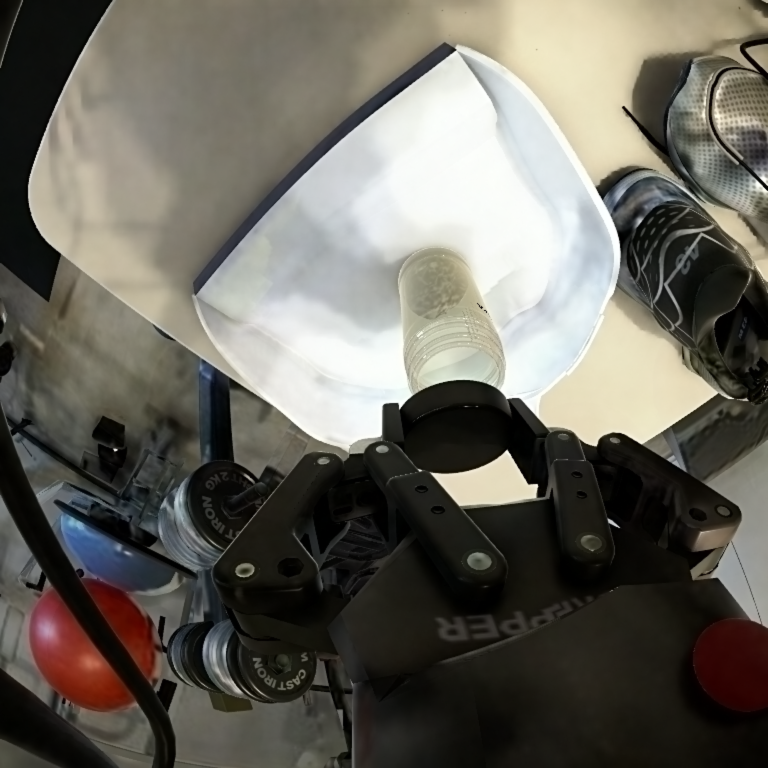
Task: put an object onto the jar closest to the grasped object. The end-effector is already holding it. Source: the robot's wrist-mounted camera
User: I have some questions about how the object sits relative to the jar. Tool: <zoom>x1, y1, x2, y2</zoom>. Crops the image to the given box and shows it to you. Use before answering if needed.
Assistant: <zoom>330, 260, 550, 480</zoom>
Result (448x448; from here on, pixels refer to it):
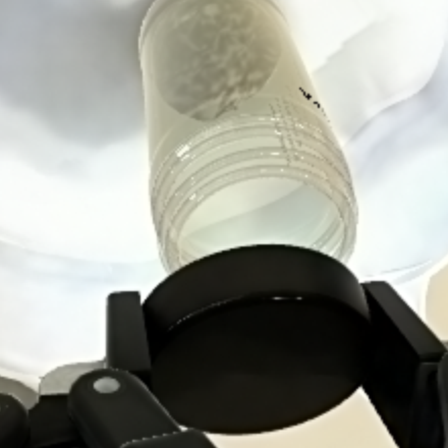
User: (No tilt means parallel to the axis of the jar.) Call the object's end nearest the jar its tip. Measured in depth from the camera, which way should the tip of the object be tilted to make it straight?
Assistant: Away from the camera
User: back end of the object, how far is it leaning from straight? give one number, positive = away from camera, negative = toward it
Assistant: +5°
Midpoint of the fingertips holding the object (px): [247, 323]
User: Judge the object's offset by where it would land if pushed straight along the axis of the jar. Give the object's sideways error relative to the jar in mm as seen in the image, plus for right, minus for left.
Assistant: -5.7 mm
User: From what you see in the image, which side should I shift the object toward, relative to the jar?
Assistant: The right
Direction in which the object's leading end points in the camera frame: [-0.02, -0.72, 0.69]
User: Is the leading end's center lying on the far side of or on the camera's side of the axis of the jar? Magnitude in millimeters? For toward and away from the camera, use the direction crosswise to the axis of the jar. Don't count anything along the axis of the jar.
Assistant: 8.8 mm to the far side
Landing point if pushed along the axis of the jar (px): [243, 281]
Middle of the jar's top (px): [262, 248]
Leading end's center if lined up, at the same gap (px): [272, 291]
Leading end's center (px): [251, 325]
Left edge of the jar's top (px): [166, 268]
